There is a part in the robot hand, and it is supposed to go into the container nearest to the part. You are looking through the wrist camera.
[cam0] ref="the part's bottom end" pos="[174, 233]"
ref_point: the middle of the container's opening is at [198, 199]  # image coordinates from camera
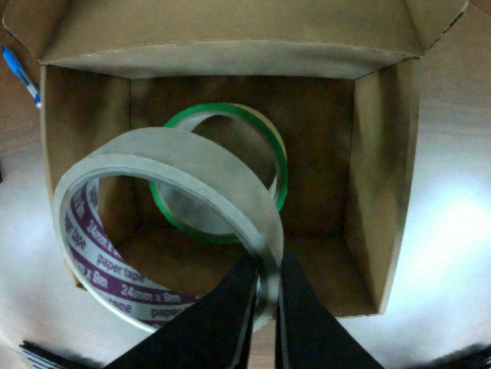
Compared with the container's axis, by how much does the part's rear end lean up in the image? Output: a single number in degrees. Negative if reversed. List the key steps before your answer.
Leading end at [174, 233]
20 mm back along its center line: [156, 266]
If it were straight, that would be at [155, 257]
The difference has a component of 10.0 px down in the image
At about 2.46 px/mm, that's 10.0 / 2.46 = 4.1 mm
Its rear end leans asin(4.1 / 20) = 12° that way, so its leading end points up in the image
=> -12
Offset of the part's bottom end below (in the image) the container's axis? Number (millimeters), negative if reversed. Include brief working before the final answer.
Leading end at [174, 233], container at [198, 199]
Gap along the axis ≈ 13.3 mm
Pushed straight in, it lands at [184, 221]
Its miss has a component of 22.8 px down in the image
Scale that way ≈ 2.12 px/mm
Offset = 22.8 / 2.12 = 10.8 mm
=> 10.8
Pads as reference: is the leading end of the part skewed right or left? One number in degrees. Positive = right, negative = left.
0
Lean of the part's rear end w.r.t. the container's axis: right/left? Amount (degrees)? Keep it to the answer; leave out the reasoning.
2° left
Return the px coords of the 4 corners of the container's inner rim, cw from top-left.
[45, 63], [413, 56], [377, 314], [75, 287]
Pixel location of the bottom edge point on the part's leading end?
[196, 302]
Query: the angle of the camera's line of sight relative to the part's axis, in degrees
44
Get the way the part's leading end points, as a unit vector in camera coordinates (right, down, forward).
[0.00, -0.39, 0.92]
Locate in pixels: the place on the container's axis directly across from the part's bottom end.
[188, 209]
